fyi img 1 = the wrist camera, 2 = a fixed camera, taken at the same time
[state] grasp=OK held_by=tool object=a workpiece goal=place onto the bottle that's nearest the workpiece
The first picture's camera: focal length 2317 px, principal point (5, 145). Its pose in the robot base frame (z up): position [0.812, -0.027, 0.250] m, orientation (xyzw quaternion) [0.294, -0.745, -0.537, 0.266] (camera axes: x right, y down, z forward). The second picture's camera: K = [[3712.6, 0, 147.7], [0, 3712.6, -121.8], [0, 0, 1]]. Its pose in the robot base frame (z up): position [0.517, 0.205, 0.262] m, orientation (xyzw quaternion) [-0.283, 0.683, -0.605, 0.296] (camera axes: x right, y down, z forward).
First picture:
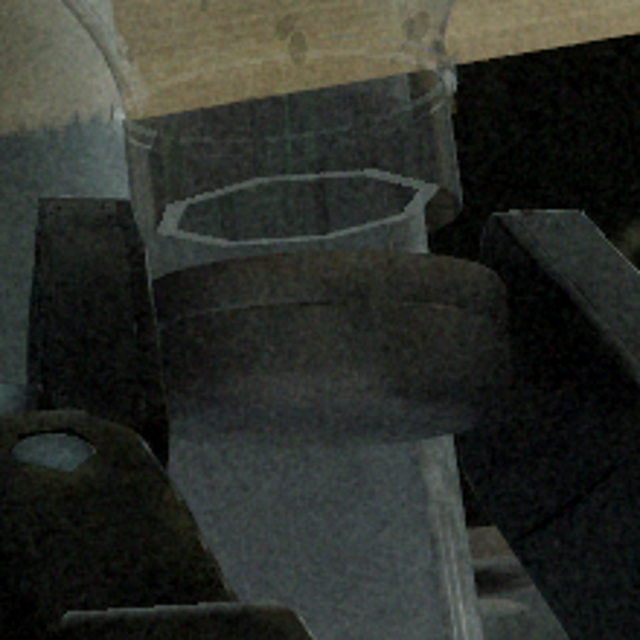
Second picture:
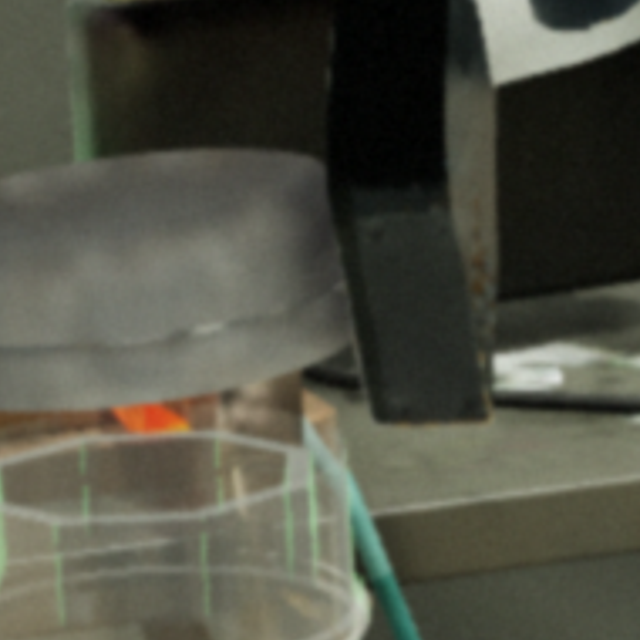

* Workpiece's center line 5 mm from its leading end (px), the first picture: (320, 360)
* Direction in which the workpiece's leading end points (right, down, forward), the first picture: [-0.02, -0.96, 0.27]
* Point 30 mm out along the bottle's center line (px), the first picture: (345, 625)
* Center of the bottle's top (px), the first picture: (295, 210)
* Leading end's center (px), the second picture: (140, 351)
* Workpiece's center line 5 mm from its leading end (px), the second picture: (129, 267)
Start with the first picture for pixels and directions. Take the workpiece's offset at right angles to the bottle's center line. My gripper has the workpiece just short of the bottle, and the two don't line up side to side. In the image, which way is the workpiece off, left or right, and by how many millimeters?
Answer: Right, 0.8 mm
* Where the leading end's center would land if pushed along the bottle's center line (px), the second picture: (148, 464)
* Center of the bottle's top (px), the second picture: (139, 475)
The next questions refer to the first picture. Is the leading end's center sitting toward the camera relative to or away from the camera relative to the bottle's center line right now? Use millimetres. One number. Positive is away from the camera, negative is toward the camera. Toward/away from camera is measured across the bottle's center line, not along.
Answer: -2.3
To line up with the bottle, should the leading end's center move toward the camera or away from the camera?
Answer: Away
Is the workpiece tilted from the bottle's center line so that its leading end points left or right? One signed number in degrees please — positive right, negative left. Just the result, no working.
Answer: +4
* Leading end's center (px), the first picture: (316, 291)
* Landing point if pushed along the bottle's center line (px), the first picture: (305, 201)
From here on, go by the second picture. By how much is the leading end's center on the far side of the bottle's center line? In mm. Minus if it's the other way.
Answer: +2.4
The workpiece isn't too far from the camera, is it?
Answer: Yes, it is.
